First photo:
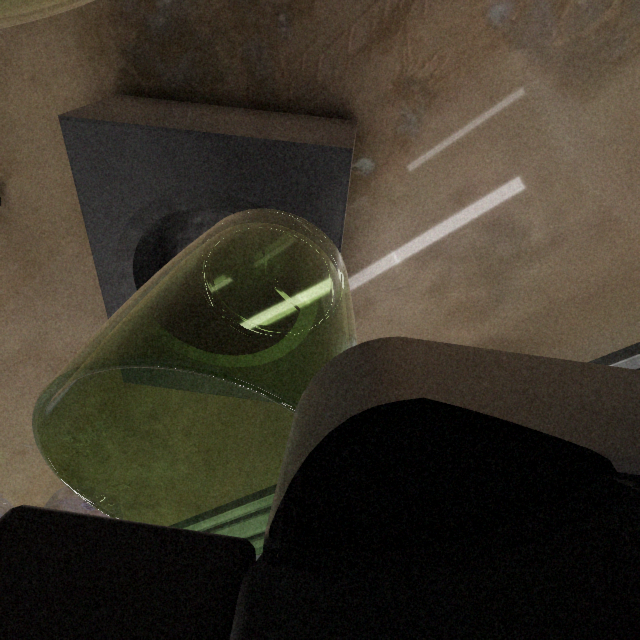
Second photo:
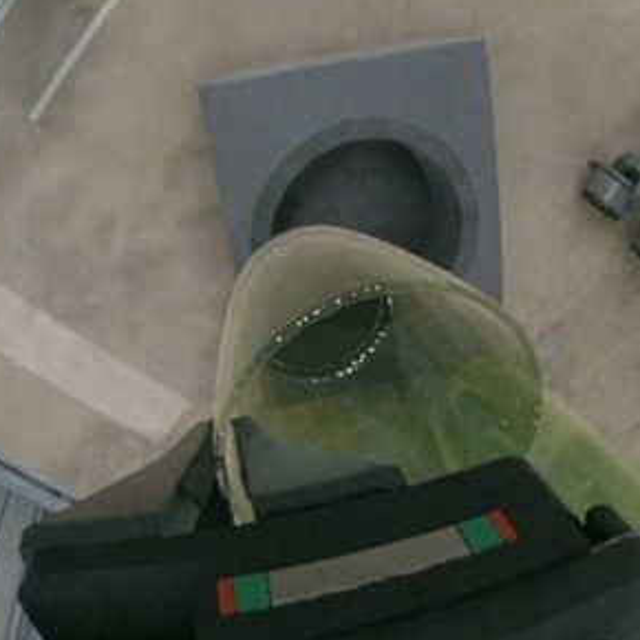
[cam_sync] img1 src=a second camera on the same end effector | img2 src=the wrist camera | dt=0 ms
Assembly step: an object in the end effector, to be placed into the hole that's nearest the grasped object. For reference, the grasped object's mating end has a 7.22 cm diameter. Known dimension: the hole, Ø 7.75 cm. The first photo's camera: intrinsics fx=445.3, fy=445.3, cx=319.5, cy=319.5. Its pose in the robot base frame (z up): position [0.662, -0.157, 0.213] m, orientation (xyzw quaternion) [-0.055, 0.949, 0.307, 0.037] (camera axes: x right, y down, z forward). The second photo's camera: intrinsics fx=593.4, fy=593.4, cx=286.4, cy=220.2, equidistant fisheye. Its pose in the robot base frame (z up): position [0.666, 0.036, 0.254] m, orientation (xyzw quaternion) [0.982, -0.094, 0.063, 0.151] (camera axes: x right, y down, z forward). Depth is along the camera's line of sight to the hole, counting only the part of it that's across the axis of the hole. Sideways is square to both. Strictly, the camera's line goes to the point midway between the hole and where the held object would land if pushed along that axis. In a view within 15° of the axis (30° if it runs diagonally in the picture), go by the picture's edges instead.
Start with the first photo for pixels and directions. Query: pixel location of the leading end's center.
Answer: (273, 278)
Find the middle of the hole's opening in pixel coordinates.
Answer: (217, 289)
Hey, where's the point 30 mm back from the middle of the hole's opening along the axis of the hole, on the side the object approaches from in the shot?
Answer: (195, 329)
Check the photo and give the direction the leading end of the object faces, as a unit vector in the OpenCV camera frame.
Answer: [0.13, -0.62, 0.77]
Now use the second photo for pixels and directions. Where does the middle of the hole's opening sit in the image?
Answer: (370, 237)
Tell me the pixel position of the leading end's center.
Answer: (313, 305)
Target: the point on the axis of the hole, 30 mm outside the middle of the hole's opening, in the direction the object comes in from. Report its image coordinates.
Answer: (395, 265)
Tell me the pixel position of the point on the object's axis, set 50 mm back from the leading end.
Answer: (349, 366)
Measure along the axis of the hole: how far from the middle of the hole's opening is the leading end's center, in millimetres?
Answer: 12 mm
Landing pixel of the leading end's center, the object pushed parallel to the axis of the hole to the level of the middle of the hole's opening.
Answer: (308, 293)
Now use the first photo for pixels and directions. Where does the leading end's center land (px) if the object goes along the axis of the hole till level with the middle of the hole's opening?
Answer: (278, 264)
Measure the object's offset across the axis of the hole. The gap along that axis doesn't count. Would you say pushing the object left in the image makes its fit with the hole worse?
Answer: No
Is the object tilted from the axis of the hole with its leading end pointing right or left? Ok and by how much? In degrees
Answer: right, 0.1 degrees
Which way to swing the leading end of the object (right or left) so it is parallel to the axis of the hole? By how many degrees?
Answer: left, 0.1 degrees
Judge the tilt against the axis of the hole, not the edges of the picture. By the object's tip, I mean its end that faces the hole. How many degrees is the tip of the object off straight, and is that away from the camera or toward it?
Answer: 3.4°, toward the camera
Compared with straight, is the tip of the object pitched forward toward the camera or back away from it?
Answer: The tip is pitched forward toward the camera.
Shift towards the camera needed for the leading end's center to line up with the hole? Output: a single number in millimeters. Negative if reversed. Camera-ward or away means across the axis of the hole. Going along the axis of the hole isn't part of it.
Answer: -26
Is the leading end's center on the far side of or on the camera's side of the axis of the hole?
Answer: camera's side
